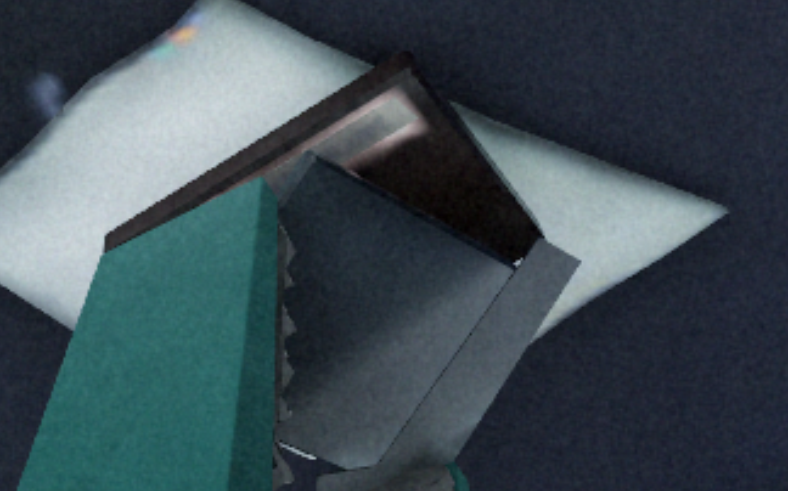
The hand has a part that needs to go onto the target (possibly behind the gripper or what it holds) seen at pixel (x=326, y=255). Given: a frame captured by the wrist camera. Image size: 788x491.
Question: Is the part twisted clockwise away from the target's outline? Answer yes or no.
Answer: No
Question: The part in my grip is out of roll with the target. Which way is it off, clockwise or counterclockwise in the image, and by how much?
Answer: Counterclockwise, by 19°.
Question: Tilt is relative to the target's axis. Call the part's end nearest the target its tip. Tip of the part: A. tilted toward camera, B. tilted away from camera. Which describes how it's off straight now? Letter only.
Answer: B
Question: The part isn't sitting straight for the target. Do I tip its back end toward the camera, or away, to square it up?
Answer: Away
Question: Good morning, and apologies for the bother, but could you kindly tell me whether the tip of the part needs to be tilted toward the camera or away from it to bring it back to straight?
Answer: Toward
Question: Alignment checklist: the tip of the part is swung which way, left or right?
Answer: left
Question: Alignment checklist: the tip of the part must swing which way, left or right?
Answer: right
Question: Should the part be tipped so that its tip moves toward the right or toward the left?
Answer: Its tip should move toward the right.
